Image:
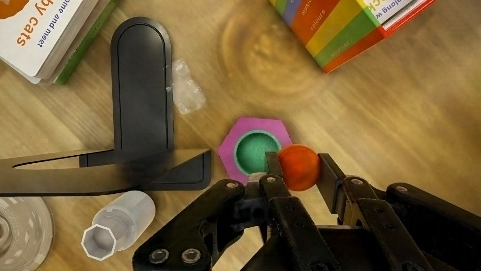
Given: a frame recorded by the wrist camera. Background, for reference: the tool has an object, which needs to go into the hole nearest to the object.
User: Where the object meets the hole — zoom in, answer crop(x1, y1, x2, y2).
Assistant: crop(210, 80, 380, 250)
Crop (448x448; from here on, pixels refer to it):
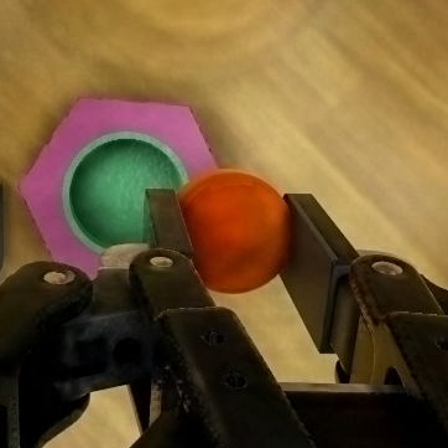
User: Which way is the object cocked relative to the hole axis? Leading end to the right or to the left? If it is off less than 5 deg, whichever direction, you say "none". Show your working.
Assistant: Leading end at (223, 226)
10 mm back along its center line: (233, 234)
If it were straight, that would be at (231, 233)
The difference has a component of 2.0 px to the right
At about 4.19 px/mm, that's 2.0 / 4.19 = 0.5 mm
Its rear end leans asin(0.5 / 10) = 3° that way, so its leading end points to the left
Answer: none
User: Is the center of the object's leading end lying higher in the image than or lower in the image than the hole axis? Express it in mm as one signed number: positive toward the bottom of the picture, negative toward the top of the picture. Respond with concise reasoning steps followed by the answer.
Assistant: Leading end at (223, 226), hole at (126, 196)
Gap along the axis ≈ 34.8 mm
Pushed straight in, it lands at (203, 206)
Its miss has a component of 10.1 px toward the bottom of the picture
Scale that way ≈ 3.24 px/mm
Offset = 10.1 / 3.24 = 3.1 mm
Answer: 3.1
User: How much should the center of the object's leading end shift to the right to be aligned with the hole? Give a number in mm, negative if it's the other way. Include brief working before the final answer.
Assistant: Leading end at (223, 226), hole at (126, 196)
Gap along the axis ≈ 34.8 mm
Pushed straight in, it lands at (203, 206)
Its miss has a component of 76.8 px to the right
Scale that way ≈ 3.26 px/mm
Offset = 76.8 / 3.26 = 23.6 mm
Answer: -23.6
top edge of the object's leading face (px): (224, 168)
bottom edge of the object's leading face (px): (222, 283)
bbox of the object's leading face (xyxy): [166, 168, 281, 283]
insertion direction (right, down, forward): [0.03, -0.06, 1.00]
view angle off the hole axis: 8 deg
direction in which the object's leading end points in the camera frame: [-0.02, -0.07, 1.00]
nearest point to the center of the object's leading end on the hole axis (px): (131, 213)
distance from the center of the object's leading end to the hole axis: 23.7 mm
